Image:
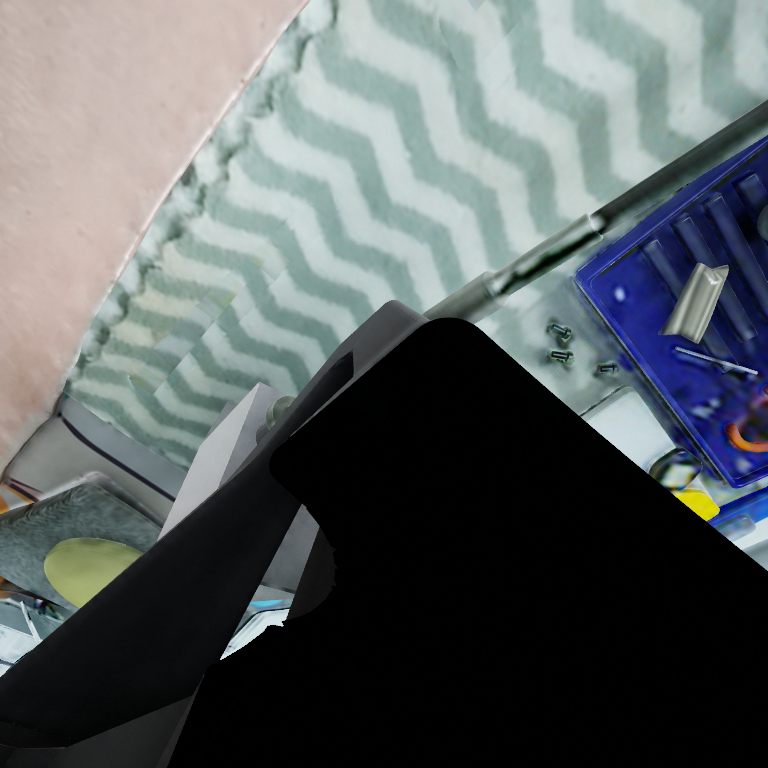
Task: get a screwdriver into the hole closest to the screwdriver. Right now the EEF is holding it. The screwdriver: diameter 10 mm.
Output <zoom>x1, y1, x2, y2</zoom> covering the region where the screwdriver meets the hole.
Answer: <zoom>220, 370, 330, 480</zoom>
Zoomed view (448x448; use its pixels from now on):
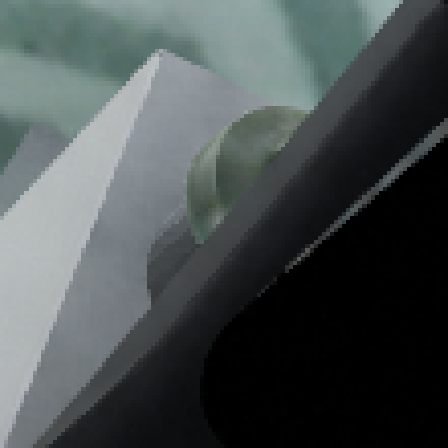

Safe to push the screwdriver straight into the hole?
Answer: No. Tilt the screwdriver's rear end 6° left, pivoting on its leading end. Shift the screwdriver 2 mm right and 2 mm toward the bottom of the picture. Then push it straight in.

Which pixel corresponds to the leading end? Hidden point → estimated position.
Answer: x=259, y=211

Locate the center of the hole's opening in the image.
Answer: x=239, y=282

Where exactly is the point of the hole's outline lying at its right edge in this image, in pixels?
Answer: x=326, y=302

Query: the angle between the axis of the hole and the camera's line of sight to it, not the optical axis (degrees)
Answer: 29°

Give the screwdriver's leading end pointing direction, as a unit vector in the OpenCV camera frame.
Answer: [-0.66, 0.38, 0.65]

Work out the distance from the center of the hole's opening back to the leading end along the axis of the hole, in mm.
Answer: 7 mm

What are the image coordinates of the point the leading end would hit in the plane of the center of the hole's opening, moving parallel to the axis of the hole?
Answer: x=211, y=249
